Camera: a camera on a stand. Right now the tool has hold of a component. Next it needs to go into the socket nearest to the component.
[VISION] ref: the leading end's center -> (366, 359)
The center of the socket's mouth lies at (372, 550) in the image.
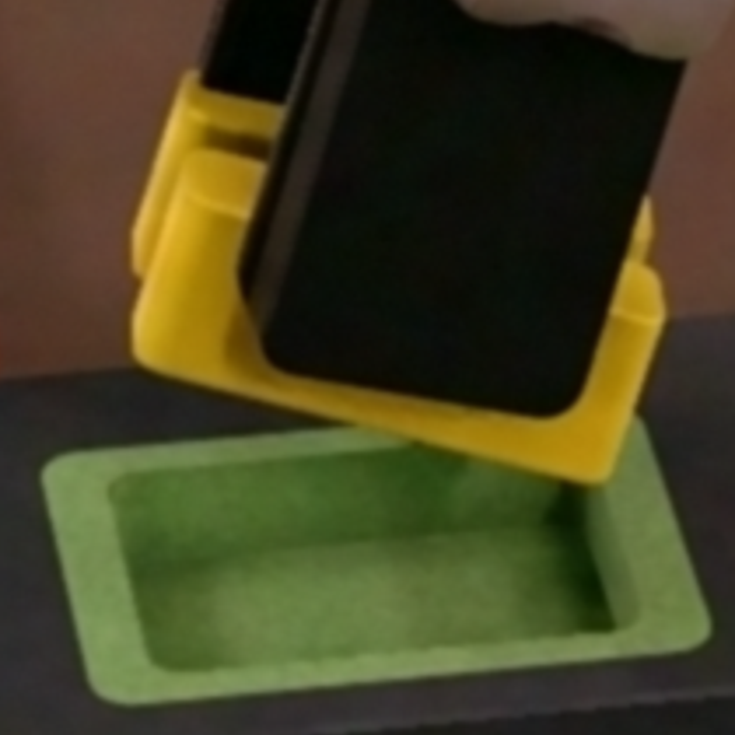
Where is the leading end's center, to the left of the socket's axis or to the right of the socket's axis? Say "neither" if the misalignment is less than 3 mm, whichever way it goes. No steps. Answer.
neither
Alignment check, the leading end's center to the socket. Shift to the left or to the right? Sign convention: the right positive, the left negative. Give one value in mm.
1
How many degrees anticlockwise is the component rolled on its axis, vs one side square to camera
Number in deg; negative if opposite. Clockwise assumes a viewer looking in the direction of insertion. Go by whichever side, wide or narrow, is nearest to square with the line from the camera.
9
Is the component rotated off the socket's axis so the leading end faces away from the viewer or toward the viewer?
toward
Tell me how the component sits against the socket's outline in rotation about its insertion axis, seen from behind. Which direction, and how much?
Clockwise, 9 degrees
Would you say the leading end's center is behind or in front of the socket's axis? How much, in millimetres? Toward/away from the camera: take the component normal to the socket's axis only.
0 mm
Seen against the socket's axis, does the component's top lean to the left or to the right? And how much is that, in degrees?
16° right
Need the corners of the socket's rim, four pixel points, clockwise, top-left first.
(102, 474), (584, 430), (649, 628), (152, 676)
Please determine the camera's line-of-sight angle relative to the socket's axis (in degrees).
54
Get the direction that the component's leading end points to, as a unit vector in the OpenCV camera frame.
[-0.30, 0.88, 0.36]
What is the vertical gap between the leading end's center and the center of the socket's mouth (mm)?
15
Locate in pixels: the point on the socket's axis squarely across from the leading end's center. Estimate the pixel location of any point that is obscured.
(374, 360)
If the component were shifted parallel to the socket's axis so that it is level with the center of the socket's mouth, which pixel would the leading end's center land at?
(365, 549)
